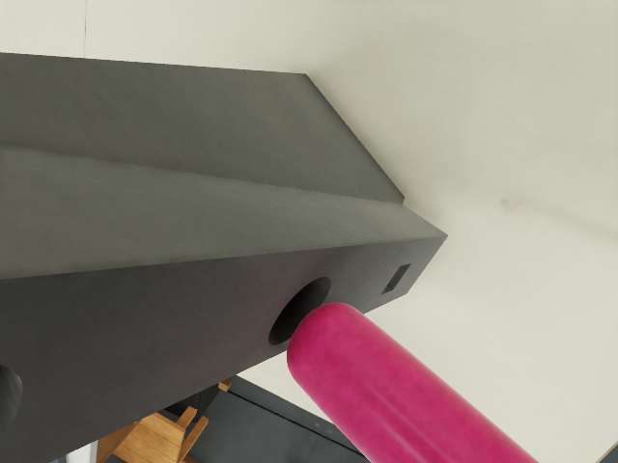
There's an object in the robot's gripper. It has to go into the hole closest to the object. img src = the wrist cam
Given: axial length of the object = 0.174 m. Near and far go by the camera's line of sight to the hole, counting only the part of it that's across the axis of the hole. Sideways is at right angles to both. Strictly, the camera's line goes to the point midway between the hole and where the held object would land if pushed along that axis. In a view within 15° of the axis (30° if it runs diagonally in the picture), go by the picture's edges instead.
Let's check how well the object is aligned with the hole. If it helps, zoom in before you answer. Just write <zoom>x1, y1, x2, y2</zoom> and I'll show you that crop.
<zoom>150, 183, 430, 463</zoom>
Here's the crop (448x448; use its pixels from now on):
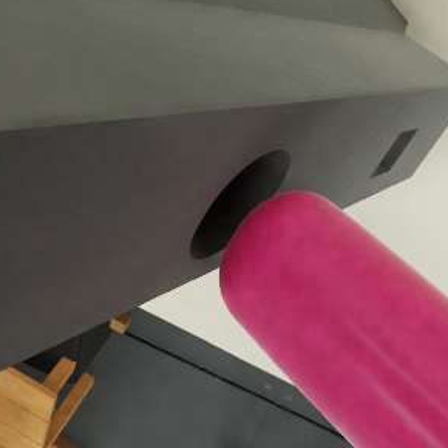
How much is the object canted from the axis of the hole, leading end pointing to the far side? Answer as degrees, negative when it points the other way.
-1
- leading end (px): [245, 223]
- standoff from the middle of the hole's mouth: 0.4 cm
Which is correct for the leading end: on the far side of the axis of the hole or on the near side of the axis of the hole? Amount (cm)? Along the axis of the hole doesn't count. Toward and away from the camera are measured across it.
0.5 cm to the near side
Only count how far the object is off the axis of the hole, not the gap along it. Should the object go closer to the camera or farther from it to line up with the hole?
Farther
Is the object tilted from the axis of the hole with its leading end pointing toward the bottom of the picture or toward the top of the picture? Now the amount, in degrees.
1° down
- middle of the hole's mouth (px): [242, 205]
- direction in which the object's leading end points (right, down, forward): [-0.71, -0.56, 0.42]
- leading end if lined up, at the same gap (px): [260, 222]
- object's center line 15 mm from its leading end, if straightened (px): [320, 296]
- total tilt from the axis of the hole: 1°
